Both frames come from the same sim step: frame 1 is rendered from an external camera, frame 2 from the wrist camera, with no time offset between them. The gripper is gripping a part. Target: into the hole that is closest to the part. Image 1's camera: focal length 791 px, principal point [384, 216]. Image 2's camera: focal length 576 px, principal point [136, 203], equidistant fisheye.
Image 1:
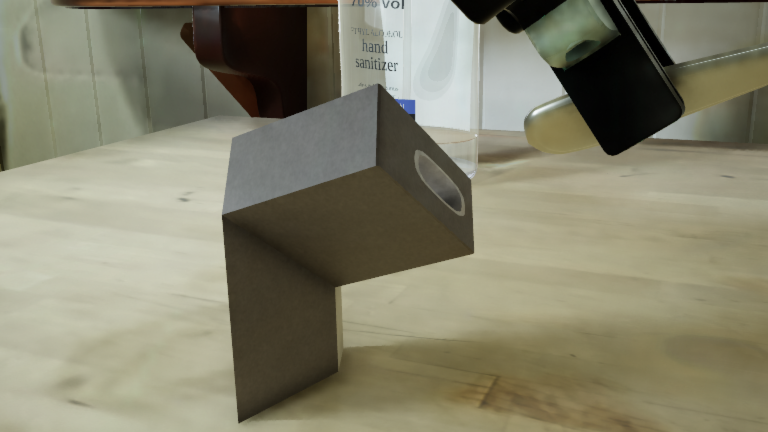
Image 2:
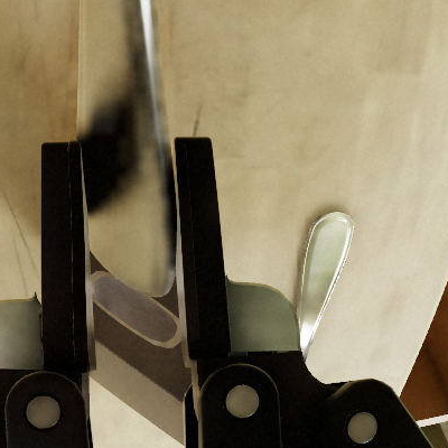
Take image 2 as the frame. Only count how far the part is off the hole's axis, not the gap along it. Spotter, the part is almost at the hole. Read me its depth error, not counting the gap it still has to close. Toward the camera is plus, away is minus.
+6 mm

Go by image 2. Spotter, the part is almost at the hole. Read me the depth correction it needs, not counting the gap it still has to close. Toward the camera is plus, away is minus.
-6 mm

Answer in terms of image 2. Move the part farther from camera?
Yes
